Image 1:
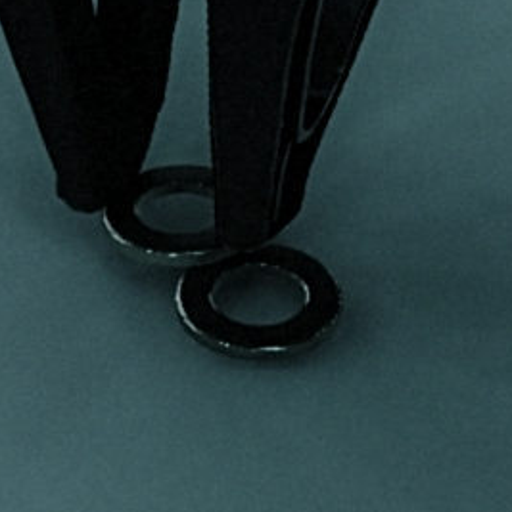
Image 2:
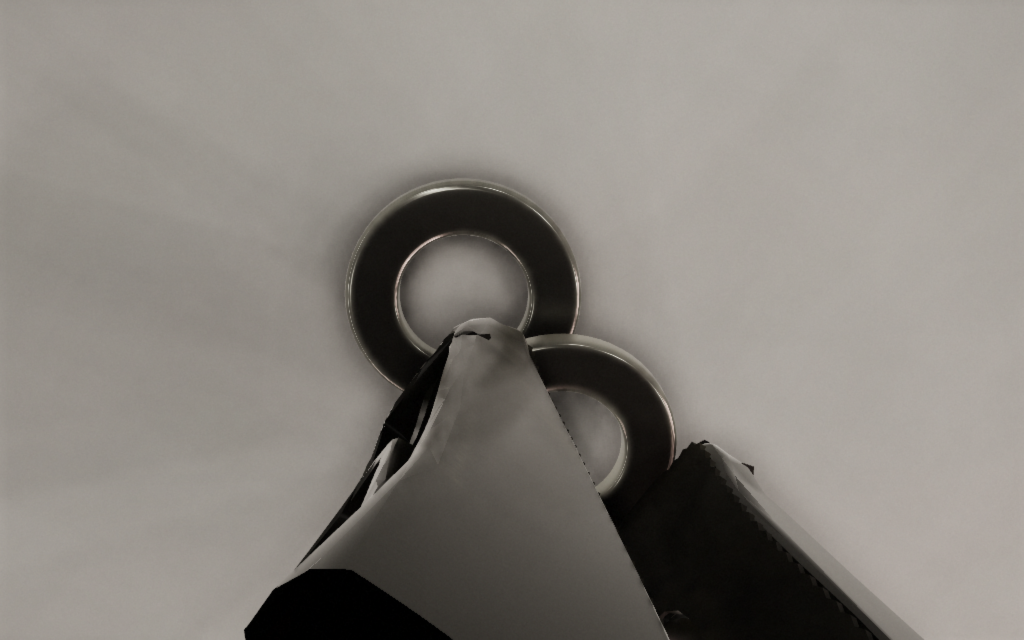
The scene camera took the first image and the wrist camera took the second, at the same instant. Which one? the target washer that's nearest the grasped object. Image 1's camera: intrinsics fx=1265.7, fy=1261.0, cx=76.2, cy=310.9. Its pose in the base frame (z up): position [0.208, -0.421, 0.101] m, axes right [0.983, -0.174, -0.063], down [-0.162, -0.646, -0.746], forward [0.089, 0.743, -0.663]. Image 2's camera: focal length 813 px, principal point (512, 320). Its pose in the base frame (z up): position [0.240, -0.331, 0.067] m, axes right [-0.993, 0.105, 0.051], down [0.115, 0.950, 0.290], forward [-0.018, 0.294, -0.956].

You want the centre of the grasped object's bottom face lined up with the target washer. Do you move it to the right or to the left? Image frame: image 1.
Right
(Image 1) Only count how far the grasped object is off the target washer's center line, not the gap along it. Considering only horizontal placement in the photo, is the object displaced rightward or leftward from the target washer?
It's displaced leftward.
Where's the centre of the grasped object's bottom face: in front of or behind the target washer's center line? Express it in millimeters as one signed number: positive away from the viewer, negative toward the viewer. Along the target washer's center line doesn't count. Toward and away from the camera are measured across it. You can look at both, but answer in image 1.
10.2
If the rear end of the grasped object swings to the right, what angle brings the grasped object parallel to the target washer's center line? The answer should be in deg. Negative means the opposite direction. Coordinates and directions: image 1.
1
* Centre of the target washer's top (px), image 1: (258, 292)
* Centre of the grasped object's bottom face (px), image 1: (181, 219)
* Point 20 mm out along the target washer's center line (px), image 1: (264, 151)
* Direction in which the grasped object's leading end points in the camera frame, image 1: [0.07, 0.78, 0.63]
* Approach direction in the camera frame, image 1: [0.06, 0.75, 0.66]
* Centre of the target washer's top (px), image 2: (463, 301)
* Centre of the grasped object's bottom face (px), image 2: (556, 442)
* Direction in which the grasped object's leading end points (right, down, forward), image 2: [-0.06, -0.34, 0.94]
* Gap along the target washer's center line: 2.9 mm
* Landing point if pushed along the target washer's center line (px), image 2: (553, 428)
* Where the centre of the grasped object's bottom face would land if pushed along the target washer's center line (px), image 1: (181, 237)
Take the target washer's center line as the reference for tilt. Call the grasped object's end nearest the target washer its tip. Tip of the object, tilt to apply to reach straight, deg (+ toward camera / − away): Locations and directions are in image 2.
-3°
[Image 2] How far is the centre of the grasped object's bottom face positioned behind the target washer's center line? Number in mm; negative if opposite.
12.4
